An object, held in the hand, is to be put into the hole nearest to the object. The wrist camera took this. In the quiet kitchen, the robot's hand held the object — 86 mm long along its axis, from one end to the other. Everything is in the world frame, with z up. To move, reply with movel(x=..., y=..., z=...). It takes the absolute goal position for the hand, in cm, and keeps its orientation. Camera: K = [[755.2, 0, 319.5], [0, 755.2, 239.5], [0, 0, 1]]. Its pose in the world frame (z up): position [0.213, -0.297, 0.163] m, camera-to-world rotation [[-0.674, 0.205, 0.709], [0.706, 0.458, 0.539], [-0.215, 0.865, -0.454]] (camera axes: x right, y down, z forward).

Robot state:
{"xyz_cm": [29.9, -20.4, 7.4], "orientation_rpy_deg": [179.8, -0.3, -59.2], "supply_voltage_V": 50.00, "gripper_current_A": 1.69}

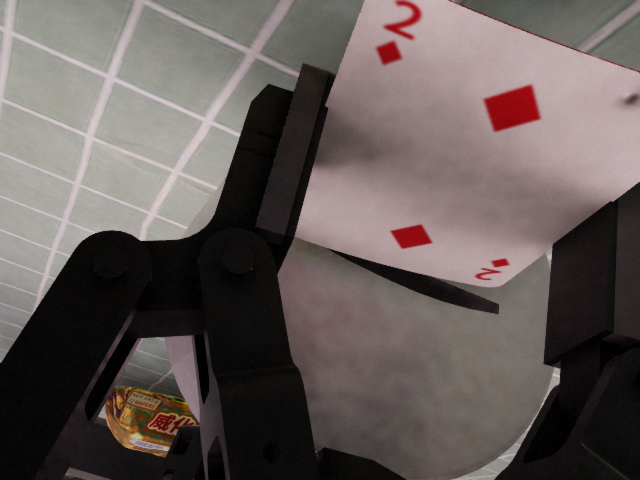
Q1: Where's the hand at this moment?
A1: [29.9, -20.4, 7.4]
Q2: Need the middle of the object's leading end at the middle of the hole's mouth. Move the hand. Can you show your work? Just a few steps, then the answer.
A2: Now at [29.9, -20.4, 7.4]
Move by [0.6, 1.1, -0.3]
x: 29.9 + 0.6 = 30.5
y: -20.4 + 1.1 = -19.3
z: 7.4 - 0.3 = 7.1
Final answer: movel(x=30.5, y=-19.3, z=7.1)
